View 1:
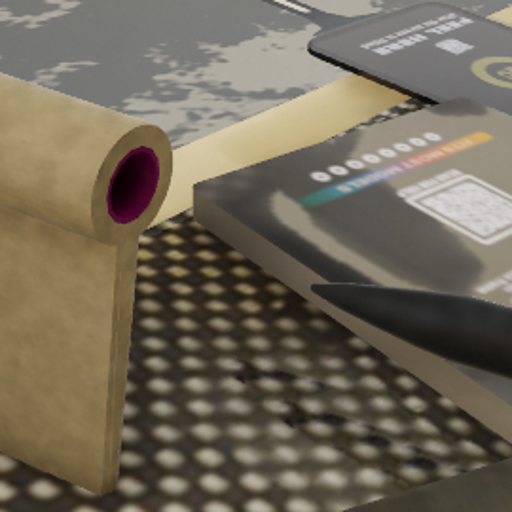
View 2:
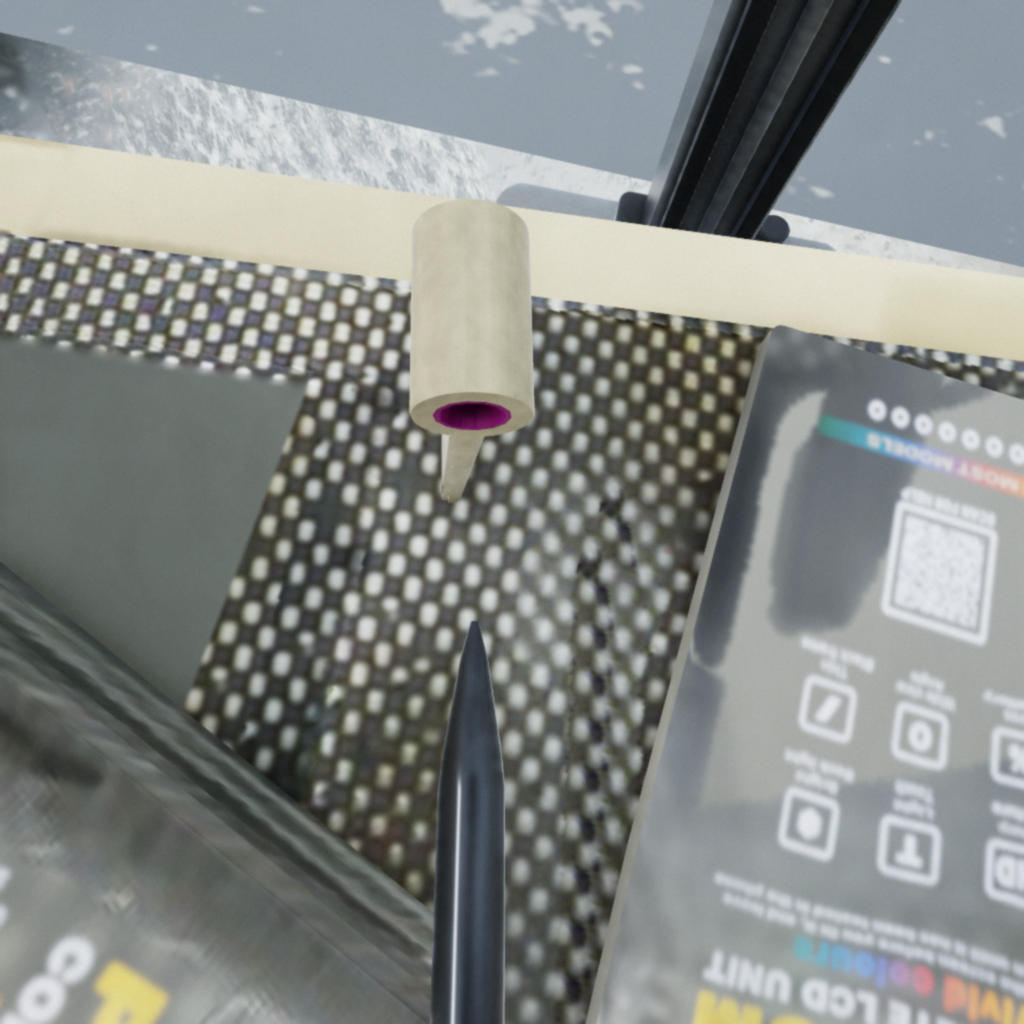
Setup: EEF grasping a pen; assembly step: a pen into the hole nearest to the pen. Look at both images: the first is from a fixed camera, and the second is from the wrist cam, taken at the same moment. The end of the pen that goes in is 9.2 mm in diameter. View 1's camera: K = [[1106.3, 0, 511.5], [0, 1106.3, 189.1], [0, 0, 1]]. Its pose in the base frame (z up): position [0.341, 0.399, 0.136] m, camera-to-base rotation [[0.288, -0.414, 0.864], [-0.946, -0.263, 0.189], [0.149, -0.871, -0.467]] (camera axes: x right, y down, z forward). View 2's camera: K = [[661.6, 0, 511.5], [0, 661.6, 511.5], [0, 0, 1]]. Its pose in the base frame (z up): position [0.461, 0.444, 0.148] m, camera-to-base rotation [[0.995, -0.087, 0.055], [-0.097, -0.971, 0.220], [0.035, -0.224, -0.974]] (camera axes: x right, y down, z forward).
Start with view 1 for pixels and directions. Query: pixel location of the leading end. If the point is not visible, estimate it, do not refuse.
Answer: [312, 287]
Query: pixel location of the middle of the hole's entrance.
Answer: [133, 185]
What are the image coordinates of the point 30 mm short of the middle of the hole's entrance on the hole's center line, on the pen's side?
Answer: [318, 250]
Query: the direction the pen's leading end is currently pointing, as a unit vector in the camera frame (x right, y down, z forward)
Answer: [-0.92, -0.21, 0.32]
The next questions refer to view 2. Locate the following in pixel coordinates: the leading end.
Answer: [474, 621]
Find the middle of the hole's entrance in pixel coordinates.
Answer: [472, 416]
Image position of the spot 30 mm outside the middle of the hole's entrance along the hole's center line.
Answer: [474, 621]
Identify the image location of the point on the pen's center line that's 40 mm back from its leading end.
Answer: [468, 934]
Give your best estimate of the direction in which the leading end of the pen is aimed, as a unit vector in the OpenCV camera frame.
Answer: [0.00, -0.95, 0.32]
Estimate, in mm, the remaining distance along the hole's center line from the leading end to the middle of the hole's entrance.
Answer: 29.6 mm
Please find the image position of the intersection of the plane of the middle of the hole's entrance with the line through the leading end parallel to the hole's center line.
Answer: [473, 431]
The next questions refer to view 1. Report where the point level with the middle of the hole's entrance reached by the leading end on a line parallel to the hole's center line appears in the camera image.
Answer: [134, 223]
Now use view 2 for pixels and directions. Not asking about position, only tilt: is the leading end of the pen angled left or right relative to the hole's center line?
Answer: right
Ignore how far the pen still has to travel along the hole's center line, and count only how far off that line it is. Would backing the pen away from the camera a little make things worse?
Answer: Yes
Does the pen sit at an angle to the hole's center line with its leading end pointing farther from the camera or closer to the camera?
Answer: farther
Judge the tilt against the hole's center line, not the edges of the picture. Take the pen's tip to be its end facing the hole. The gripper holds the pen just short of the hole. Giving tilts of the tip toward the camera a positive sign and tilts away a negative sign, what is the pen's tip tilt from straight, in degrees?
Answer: -5.7°
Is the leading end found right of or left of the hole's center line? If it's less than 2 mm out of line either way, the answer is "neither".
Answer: neither
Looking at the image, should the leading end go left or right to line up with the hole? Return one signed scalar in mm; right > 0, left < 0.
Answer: -0.1
